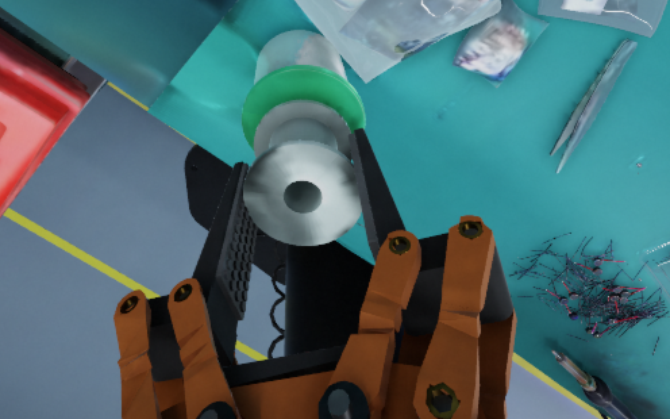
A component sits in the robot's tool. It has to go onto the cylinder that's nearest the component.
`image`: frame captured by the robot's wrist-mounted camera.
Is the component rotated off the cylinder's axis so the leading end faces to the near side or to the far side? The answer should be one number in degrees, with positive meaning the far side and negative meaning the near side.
5.6
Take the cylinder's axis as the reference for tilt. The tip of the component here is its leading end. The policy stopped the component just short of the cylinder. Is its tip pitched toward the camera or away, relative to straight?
Its tip is pitched away from the camera.
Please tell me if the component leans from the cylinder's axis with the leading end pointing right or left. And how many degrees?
1.0 degrees right
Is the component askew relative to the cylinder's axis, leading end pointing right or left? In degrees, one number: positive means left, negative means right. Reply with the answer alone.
-1.0
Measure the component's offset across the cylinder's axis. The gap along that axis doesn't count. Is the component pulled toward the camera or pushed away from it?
pushed
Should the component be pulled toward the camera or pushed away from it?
pulled
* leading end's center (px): (303, 144)
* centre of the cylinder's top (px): (303, 123)
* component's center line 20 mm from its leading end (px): (302, 168)
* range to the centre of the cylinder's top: 21.8 cm
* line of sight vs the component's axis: 31.9 degrees
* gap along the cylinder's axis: 10.0 mm
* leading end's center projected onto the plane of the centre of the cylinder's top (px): (302, 132)
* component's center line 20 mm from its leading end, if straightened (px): (303, 171)
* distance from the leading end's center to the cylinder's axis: 5.3 mm
